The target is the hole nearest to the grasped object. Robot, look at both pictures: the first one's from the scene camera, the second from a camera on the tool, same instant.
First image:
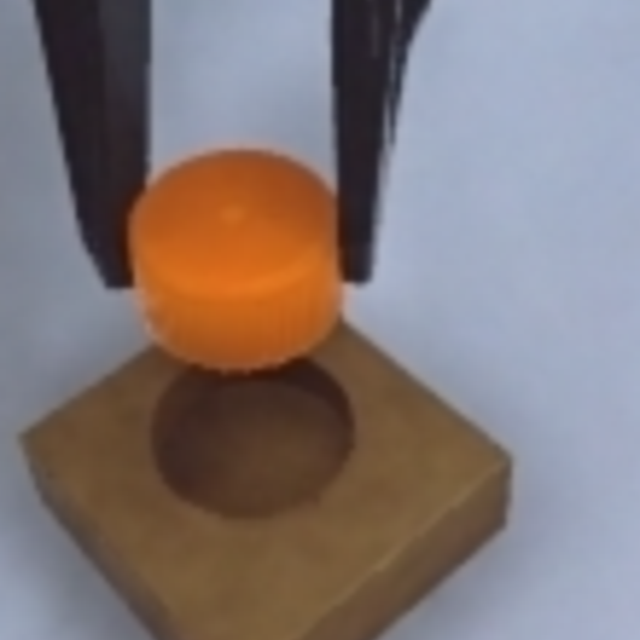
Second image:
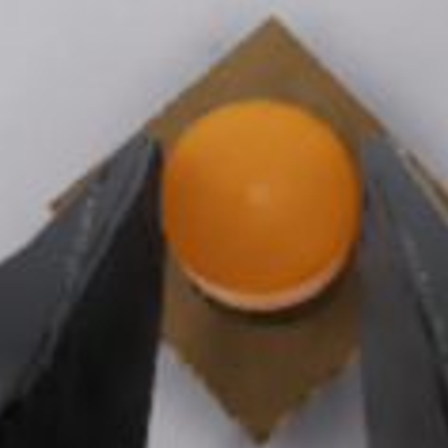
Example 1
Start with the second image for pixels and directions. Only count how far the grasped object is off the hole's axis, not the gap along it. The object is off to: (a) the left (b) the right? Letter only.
a
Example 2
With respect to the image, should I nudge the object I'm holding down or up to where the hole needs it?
up
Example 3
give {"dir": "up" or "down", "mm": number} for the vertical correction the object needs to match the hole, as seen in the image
{"dir": "up", "mm": 2.2}
